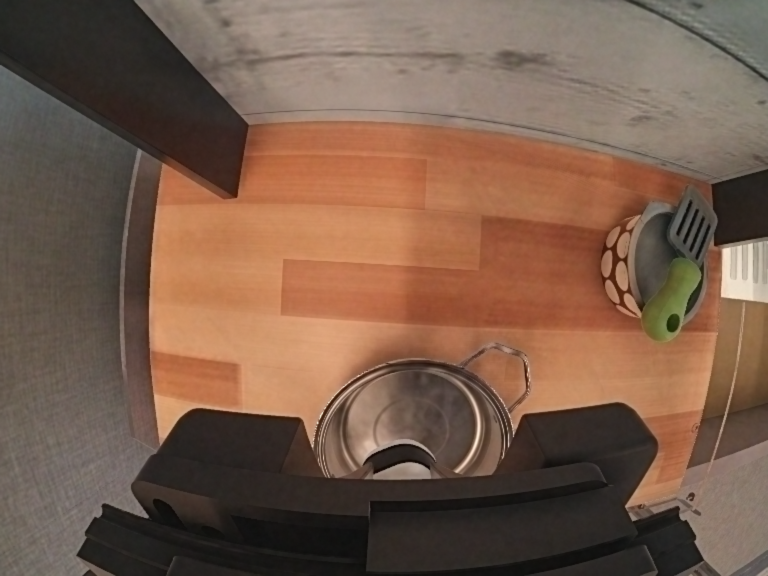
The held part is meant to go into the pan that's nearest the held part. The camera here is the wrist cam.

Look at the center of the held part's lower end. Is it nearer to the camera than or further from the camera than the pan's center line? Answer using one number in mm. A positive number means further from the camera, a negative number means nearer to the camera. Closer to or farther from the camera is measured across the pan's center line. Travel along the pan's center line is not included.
+4.8
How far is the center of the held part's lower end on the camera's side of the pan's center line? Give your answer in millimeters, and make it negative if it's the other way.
-4.8
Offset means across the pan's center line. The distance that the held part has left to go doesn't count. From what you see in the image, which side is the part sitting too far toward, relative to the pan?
The left
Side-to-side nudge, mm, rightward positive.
8.0 mm
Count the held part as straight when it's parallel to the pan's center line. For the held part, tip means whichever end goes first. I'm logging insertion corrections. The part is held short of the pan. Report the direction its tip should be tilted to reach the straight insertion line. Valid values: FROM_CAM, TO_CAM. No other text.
TO_CAM
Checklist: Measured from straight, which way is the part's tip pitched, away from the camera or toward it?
The tip is pitched 3° away from the camera.
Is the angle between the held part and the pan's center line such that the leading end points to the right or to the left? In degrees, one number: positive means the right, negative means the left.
-1
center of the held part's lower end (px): (399,469)
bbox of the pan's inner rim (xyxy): [314, 361, 512, 532]
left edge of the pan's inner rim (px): (315,463)
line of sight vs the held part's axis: 28°
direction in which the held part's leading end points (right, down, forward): [0.01, 0.02, 1.00]
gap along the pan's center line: 2.0 mm
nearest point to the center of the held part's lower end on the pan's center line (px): (415,459)
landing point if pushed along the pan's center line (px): (399,467)
